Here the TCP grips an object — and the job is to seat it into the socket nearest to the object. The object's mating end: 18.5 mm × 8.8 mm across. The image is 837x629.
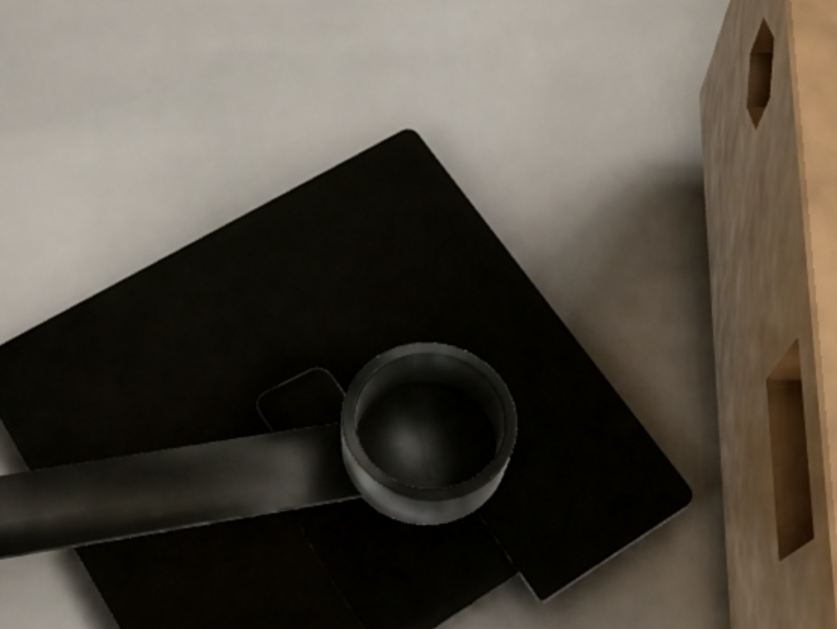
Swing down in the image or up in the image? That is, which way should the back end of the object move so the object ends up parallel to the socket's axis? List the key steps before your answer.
Leading end at (509, 420)
50 mm back along its center line: (41, 501)
If it were straight, that would be at (61, 421)
The difference has a component of 78.0 px down in the image
At about 9.36 px/mm, that's 78.0 / 9.36 = 8.3 mm
Its back end leans asin(8.3 / 50) = 10° that way, so its leading end points up in the image
Answer: up
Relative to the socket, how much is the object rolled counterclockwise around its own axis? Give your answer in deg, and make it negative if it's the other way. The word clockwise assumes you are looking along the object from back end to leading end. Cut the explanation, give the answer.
4
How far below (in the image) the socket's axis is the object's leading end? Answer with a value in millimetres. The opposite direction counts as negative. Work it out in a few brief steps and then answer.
Leading end at (509, 420), socket at (788, 452)
Gap along the axis ≈ 31.6 mm
Pushed straight in, it lands at (786, 420)
Its miss has a component of 32.4 px up in the image
Scale that way ≈ 8.81 px/mm
Offset = 32.4 / 8.81 = 3.7 mm
Answer: -3.7
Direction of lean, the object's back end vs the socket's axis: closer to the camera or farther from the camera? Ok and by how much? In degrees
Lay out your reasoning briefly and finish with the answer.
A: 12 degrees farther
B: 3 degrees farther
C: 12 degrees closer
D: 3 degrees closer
If it were straight, the object would be seen about 89° from end-on
It's seen about 77° from end-on
Its back end leans 89 - 77 = 12° closer to the camera, so its leading end points farther from the camera
Answer: C
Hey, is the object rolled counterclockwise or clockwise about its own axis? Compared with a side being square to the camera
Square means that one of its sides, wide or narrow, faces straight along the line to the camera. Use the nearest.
counterclockwise
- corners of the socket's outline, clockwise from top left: (798, 336), (814, 538), (779, 562), (765, 379)
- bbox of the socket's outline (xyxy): [765, 336, 814, 562]
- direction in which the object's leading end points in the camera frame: [0.96, -0.19, 0.21]
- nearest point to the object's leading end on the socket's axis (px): (509, 453)
